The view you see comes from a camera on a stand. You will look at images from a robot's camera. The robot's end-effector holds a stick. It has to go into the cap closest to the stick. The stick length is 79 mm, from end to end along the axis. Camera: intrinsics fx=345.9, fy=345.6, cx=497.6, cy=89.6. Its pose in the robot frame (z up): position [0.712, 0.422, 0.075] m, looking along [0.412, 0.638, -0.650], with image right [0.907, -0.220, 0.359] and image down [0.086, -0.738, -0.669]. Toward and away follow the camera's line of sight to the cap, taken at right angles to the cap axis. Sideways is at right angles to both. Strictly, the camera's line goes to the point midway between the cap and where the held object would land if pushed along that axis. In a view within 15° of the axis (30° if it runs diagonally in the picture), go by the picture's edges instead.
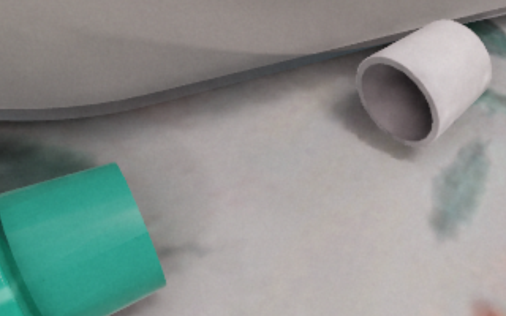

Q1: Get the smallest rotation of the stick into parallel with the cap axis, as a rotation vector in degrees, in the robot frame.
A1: [5, -5, 13]

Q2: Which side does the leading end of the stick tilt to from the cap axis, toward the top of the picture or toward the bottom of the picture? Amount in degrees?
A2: down, 15°

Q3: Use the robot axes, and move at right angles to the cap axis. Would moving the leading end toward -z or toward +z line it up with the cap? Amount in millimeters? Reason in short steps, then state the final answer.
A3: Move toward the bottom of the picture ≈ 7.6 mm, along [0.64, -0.61, -0.46]
Move further from the camera ≈ -6.2 mm, along [-0.34, 0.32, -0.89]
z: 7.6 × -0.46 + -6.2 × -0.89 = 2.0 mm
Final answer: +z, 2.0 mm

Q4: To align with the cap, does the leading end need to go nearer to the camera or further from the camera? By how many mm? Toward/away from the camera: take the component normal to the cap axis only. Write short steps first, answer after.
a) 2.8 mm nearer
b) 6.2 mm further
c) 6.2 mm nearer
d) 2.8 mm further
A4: Leading end at [141, 223], cap at [395, 104]
Gap along the axis ≈ 42.5 mm
Pushed straight in, it lands at [363, 86]
Its miss has a component of 15.1 px further from the camera
Scale that way ≈ 2.45 px/mm
Offset = 15.1 / 2.45 = 6.2 mm
Final answer: c

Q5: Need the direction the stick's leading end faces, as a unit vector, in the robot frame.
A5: [0.83, 0.55, -0.12]

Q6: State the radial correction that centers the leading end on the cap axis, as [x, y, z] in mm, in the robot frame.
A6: [7.0, -6.6, 2.0]
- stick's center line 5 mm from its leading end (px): [89, 244]
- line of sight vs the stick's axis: 87°
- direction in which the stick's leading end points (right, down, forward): [0.58, -0.25, 0.77]
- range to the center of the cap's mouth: 8.3 cm
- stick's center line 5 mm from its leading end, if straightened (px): [95, 252]
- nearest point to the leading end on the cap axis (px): [183, 261]
